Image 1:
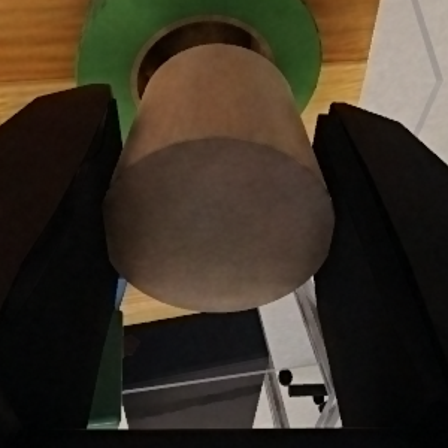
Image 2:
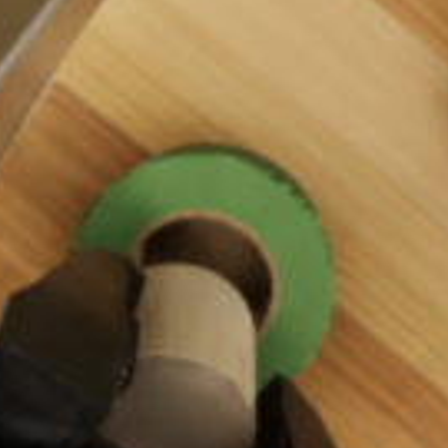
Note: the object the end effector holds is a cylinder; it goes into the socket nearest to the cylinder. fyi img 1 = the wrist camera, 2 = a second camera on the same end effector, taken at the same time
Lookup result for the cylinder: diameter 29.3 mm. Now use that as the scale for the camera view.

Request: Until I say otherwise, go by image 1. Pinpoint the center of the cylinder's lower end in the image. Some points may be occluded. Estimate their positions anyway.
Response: (218, 115)
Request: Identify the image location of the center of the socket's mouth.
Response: (205, 82)
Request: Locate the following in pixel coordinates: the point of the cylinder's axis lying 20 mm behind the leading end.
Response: (217, 183)
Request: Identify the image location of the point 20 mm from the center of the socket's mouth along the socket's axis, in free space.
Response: (220, 138)
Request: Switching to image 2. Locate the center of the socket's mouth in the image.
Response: (198, 289)
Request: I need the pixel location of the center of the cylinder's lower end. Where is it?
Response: (176, 331)
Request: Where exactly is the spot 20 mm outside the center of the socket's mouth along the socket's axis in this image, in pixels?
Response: (187, 318)
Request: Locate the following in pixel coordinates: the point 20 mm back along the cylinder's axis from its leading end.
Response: (168, 393)
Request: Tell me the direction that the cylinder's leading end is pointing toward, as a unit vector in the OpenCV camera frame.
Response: [0.08, -0.44, 0.90]
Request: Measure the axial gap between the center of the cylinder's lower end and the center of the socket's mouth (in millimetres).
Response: 18.0
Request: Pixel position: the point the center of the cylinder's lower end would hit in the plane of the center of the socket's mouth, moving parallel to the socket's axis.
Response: (187, 304)
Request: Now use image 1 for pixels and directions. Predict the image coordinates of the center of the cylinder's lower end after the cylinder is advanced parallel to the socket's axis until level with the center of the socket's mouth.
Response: (204, 67)
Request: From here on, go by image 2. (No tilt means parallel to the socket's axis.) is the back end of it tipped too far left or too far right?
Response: right
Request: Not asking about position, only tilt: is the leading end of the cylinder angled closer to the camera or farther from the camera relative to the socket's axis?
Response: closer
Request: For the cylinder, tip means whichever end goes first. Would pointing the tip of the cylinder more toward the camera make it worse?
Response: Yes
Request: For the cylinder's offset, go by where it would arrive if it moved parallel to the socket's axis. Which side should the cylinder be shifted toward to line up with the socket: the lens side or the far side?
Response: the lens side
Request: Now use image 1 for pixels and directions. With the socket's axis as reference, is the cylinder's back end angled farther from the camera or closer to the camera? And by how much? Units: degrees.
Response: 10 degrees closer
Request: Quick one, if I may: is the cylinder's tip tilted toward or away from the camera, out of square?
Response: Away
